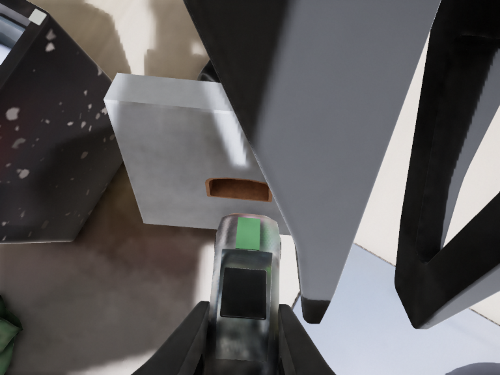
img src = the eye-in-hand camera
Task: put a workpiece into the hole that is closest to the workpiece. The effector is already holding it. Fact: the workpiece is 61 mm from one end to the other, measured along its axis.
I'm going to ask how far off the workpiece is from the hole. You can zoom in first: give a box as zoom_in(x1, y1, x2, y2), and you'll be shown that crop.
zoom_in(150, 75, 450, 375)
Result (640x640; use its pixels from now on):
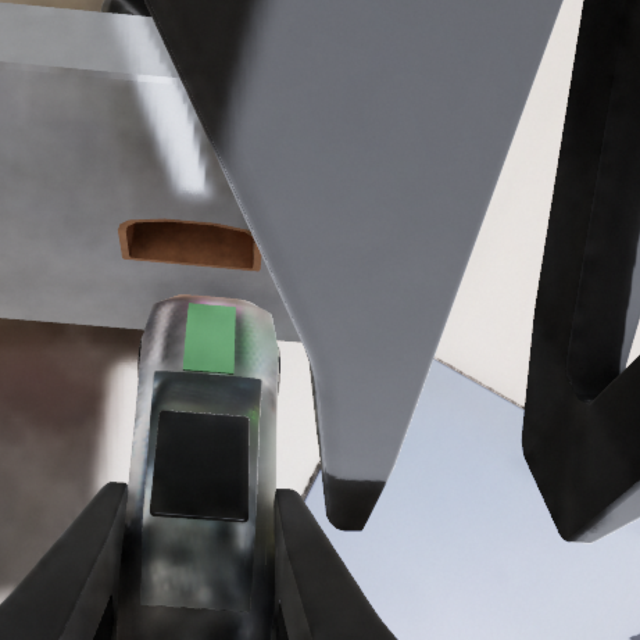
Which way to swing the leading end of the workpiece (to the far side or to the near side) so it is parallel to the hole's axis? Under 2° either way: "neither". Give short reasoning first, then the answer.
If it were straight, the workpiece would be seen about 57° from end-on
It's seen about 56° from end-on
Its tail end leans 57 - 56 = 1° to the near side, so its leading end points to the far side
Final answer: neither
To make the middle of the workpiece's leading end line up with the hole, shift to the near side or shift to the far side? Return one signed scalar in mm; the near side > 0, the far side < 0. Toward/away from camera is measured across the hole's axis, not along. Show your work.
Leading end at (213,302), hole at (191,244)
Gap along the axis ≈ 13.3 mm
Pushed straight in, it lands at (216,244)
Its miss has a component of 1.1 px to the near side
Scale that way ≈ 3.14 px/mm
Offset = 1.1 / 3.14 = 0.4 mm
Final answer: -0.4
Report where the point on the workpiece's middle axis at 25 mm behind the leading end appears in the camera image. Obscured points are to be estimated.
(205,430)
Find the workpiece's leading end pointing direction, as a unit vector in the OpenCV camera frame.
[0.05, -0.77, 0.64]
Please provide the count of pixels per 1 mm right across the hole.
5.1
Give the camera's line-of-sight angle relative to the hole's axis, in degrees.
52°
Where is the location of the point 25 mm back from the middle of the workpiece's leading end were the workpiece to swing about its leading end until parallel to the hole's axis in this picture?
(205,431)
